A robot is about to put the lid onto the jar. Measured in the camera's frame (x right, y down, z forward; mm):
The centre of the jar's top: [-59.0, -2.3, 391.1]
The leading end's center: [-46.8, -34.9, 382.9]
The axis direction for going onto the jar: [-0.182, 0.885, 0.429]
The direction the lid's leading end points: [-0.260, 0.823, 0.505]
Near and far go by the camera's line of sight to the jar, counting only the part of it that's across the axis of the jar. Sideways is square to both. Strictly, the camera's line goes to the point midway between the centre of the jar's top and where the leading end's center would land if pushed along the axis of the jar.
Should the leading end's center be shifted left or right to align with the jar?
left

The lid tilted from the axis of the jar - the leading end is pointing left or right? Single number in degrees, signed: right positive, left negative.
-4.3

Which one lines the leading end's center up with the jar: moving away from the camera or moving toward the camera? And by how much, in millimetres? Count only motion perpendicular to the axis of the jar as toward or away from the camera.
toward, 6 mm

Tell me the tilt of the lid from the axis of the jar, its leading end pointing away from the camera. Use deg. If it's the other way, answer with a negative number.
5.8
